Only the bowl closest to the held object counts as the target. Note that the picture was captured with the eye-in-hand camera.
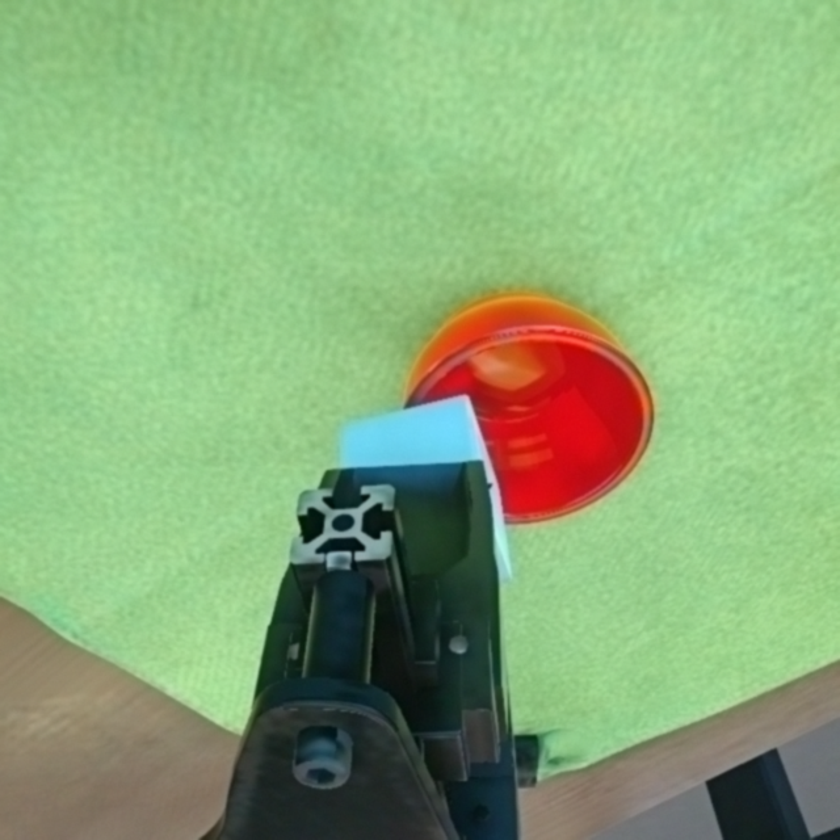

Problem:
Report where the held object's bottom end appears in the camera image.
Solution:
(422, 455)
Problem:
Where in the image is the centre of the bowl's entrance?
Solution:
(526, 436)
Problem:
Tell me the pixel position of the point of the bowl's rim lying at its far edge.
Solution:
(535, 515)
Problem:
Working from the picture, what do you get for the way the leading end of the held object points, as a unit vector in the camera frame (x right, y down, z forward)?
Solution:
[-0.05, -0.66, 0.75]
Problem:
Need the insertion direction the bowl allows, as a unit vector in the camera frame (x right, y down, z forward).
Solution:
[-0.06, -0.65, 0.76]
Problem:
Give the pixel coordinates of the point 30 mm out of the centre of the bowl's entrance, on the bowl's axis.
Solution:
(553, 558)
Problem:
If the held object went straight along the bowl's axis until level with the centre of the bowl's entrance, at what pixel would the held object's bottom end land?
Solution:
(420, 443)
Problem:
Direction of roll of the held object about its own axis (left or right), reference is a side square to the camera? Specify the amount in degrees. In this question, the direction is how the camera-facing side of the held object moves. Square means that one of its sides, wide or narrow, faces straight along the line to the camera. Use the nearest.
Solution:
left, 12.8°
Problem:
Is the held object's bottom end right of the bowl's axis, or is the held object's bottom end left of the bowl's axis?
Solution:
left
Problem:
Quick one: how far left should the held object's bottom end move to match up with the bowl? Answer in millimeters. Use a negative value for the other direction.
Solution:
-19.3
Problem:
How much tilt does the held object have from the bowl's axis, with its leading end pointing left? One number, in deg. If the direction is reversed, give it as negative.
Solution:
-1.0
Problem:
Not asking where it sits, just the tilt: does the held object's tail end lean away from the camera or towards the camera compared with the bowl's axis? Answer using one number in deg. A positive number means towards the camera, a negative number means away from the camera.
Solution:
-0.7
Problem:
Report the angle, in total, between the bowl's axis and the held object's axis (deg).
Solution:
1.2°
